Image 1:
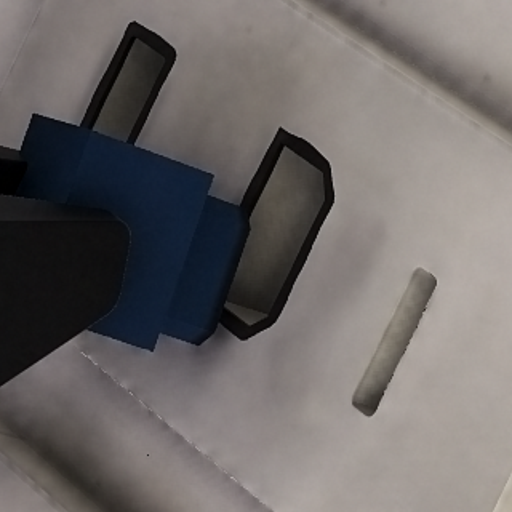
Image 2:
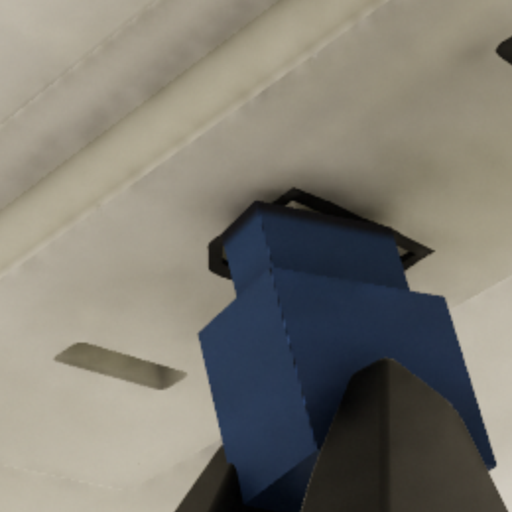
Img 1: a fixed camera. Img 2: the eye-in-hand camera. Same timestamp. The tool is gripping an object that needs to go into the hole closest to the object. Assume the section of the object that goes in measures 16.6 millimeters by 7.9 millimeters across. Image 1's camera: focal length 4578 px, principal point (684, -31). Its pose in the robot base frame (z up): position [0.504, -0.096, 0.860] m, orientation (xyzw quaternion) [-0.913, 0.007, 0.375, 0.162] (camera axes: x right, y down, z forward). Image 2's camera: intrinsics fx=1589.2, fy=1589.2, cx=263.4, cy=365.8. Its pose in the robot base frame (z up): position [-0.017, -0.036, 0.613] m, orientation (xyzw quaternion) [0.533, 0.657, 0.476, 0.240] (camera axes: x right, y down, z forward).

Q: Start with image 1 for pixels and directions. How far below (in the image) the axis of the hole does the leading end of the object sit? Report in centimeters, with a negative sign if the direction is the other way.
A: 0.6
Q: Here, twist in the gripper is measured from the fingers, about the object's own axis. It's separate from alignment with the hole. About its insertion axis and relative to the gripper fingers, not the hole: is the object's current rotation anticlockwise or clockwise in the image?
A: anticlockwise
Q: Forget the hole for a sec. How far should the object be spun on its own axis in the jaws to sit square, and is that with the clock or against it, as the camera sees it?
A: 13.0 degrees with the clock
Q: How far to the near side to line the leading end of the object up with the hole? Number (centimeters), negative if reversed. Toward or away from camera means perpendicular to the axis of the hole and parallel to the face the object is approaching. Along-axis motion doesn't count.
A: 0.5
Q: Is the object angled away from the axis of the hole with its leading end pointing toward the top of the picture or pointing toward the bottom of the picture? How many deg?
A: Down, 0.9°
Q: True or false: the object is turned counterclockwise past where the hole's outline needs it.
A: True
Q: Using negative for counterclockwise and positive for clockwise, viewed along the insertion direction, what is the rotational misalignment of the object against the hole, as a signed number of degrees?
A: -12.4°
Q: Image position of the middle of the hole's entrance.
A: (269, 238)
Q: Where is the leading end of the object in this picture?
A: (213, 274)
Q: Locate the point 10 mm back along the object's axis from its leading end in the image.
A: (146, 251)
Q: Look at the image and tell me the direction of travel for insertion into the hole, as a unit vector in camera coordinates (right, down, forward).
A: [0.69, 0.29, 0.67]
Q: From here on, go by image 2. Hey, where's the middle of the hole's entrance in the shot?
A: (313, 255)
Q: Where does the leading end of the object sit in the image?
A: (301, 236)
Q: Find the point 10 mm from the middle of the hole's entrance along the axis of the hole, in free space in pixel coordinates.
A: (334, 342)
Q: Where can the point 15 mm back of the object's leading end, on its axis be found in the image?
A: (338, 372)
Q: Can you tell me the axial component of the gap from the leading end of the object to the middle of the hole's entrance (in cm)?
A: 0.2 cm
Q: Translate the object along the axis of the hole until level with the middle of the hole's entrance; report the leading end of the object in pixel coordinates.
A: (297, 218)
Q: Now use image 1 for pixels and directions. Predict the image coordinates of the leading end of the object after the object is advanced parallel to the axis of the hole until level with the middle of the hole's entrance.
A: (226, 278)
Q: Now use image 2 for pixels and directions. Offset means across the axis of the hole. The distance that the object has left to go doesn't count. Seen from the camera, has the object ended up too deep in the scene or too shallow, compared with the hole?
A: Too shallow
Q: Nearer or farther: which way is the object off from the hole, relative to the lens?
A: Nearer
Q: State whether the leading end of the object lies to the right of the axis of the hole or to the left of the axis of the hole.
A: Left
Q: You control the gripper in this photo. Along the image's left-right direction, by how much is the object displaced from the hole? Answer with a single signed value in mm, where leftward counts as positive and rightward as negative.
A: +1 mm
